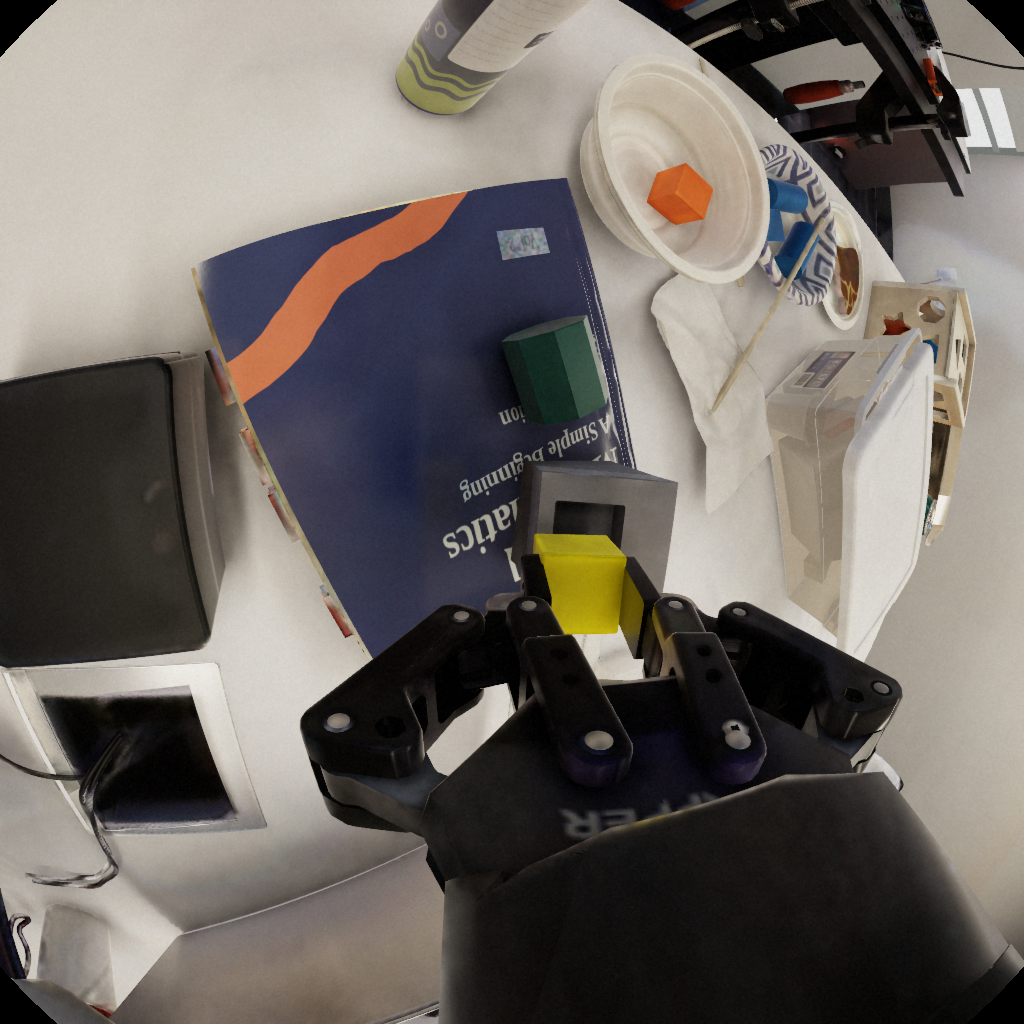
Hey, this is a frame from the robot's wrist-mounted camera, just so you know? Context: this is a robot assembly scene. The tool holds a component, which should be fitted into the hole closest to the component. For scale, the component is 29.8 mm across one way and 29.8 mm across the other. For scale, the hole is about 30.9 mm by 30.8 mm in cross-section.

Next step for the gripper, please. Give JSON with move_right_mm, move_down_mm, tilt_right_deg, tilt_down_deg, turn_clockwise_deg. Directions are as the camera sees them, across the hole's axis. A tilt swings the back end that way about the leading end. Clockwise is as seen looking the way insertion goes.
{"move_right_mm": 10.3, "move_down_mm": -9.9, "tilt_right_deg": 0, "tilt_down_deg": -2, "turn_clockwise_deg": 2}
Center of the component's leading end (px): (568, 569)
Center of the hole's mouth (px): (587, 538)
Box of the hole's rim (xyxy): [548, 500, 625, 574]
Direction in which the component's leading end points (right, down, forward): [-0.05, -0.21, 0.98]
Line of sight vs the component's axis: 21°
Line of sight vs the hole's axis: 18°
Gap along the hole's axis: 13 mm
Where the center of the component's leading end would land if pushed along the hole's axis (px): (563, 560)
